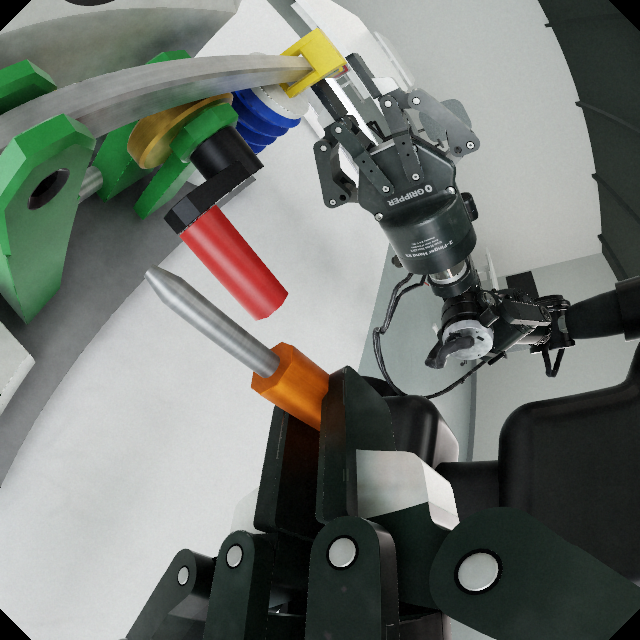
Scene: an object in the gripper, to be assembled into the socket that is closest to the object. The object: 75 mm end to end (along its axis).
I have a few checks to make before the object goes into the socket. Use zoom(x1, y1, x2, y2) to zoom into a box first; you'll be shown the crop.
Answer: zoom(0, 90, 340, 430)
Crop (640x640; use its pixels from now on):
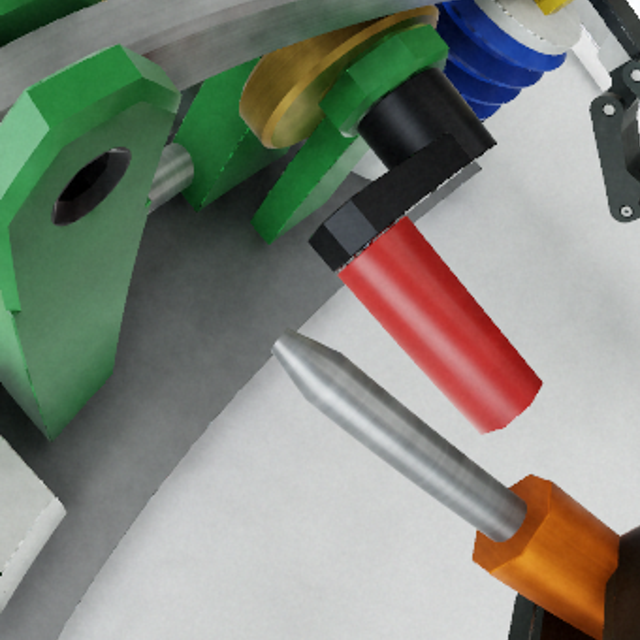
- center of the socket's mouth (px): (91, 186)
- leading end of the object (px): (279, 338)
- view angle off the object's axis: 89°
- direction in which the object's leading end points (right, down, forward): [-0.63, -0.59, -0.50]
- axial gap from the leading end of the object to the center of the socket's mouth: 27 mm
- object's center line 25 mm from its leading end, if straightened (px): (439, 503)
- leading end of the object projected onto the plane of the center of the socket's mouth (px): (126, 150)

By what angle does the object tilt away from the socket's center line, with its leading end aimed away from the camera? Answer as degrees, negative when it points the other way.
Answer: 2

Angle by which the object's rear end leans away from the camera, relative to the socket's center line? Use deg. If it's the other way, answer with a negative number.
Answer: -2

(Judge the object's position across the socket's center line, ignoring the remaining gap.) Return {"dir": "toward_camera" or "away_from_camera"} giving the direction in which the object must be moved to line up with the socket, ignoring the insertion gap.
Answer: {"dir": "away_from_camera"}

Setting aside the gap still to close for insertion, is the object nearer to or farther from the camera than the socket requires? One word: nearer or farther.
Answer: nearer

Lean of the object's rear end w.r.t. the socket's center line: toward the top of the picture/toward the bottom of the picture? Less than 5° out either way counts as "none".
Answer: up
